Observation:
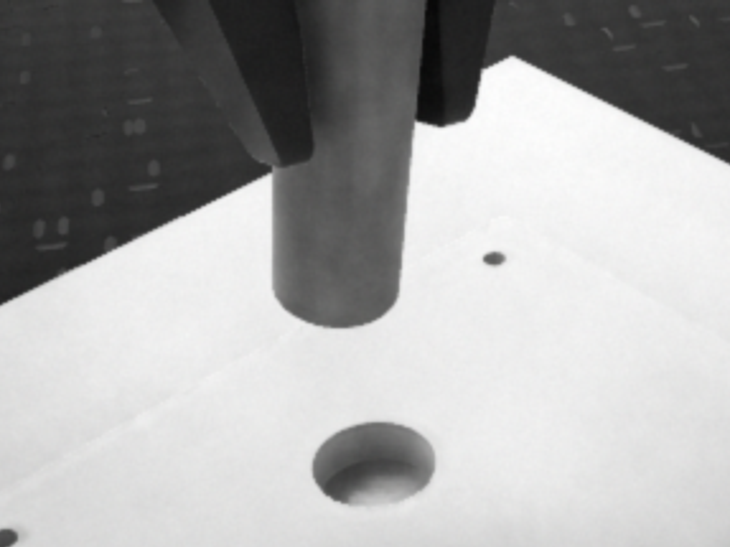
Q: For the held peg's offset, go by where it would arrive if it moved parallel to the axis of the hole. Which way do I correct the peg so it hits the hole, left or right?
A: right

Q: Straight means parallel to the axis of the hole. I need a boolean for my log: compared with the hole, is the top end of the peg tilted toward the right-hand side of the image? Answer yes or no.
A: yes

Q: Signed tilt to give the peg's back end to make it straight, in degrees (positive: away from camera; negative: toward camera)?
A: +7°

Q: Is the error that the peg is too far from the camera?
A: Yes

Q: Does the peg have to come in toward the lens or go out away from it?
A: in
